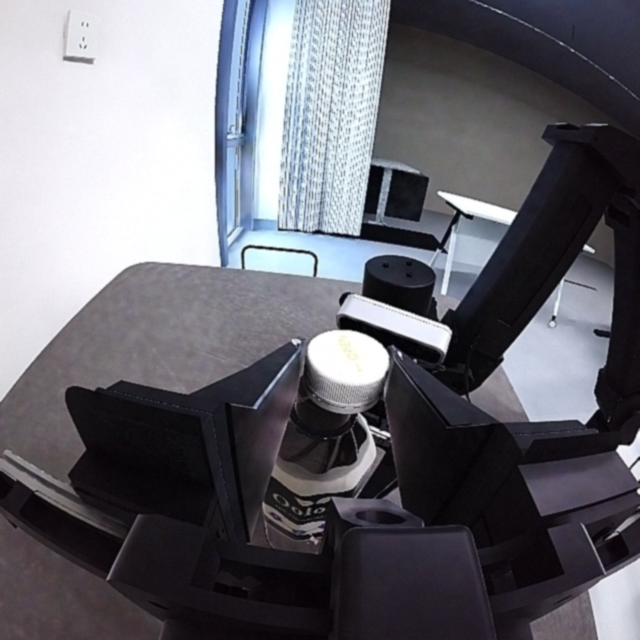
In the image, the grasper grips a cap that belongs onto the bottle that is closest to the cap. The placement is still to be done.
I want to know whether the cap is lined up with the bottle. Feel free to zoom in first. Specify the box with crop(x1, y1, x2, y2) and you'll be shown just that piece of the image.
crop(220, 300, 370, 450)
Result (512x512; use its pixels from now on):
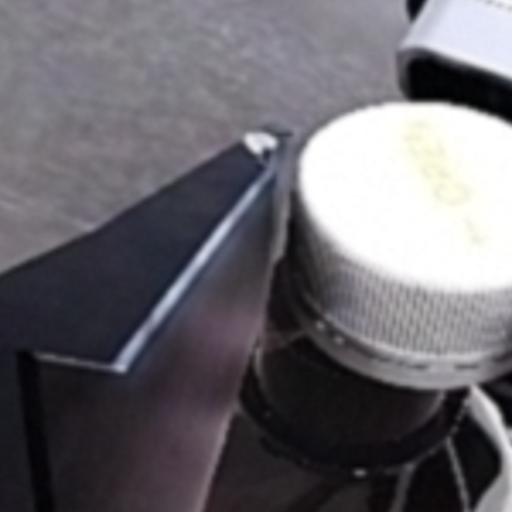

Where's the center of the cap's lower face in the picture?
(419,286)

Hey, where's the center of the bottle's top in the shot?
(364,299)

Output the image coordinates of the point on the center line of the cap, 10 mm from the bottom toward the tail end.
(433,219)

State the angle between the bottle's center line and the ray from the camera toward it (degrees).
43.3

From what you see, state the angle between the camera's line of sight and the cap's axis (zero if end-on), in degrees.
46.1

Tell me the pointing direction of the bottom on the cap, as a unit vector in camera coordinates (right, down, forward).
[-0.10, 0.83, 0.54]

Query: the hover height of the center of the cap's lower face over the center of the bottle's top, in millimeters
9

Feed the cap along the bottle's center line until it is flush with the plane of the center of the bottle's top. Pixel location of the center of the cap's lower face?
(406,340)

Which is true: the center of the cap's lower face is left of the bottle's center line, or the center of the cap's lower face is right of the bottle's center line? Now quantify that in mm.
6 mm right

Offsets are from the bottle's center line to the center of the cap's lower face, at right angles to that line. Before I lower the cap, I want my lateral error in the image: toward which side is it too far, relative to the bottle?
The right.

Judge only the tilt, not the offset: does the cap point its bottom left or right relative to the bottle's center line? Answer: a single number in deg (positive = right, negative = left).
1.1

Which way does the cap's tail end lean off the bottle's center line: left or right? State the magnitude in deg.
1.1° left

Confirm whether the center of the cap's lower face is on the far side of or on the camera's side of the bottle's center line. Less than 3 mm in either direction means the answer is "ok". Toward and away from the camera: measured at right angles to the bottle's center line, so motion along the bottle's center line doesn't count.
Camera's side

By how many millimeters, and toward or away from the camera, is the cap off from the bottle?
5 mm toward the camera.

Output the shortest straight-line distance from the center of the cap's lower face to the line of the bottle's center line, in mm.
8
